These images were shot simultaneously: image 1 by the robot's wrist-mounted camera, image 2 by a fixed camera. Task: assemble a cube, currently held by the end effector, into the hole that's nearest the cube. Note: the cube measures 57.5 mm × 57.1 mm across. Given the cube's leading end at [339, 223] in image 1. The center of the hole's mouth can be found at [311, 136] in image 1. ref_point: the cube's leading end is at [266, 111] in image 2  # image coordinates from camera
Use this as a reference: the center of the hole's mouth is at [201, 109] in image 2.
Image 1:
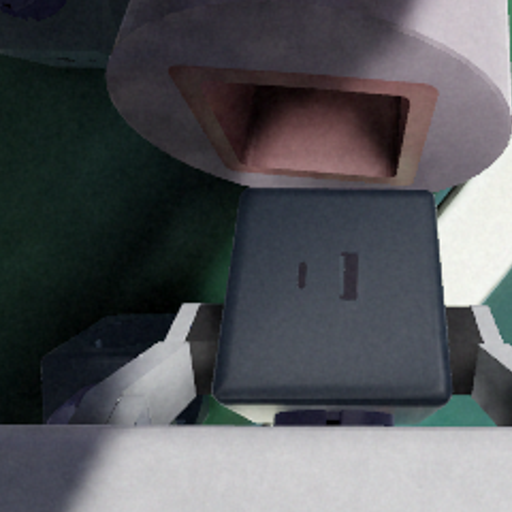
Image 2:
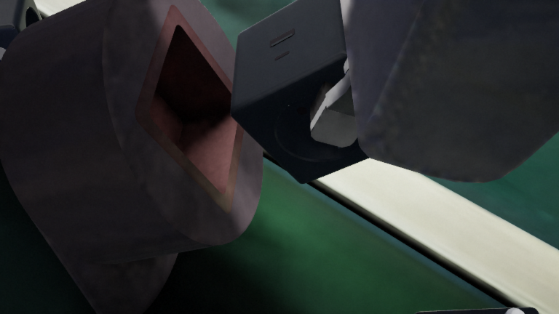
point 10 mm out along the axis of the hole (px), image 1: [307, 165]
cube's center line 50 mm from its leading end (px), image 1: [335, 385]
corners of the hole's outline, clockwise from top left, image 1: [195, 79], [411, 95], [395, 178], [241, 165]
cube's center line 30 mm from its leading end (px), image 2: [321, 84]
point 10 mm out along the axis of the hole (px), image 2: [220, 103]
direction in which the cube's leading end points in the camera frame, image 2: [-0.83, 0.36, 0.42]
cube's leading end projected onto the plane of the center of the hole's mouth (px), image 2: [227, 122]
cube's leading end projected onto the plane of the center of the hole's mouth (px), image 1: [345, 165]

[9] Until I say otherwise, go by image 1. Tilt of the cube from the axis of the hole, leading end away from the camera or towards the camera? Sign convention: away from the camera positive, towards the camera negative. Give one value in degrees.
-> 8

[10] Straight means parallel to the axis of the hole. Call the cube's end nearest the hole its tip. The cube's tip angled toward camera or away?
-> away

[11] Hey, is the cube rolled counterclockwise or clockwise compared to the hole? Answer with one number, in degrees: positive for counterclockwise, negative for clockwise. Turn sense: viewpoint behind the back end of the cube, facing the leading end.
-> 0

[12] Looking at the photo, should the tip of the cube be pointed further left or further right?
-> It should be pointed further right.

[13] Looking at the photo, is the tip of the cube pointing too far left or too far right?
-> It's pointing too far left.

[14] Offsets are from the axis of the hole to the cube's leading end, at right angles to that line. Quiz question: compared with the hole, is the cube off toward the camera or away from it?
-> Away from it

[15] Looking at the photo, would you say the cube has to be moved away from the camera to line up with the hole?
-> No

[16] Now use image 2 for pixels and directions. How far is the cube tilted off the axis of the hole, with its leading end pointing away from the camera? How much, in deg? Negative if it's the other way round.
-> 2
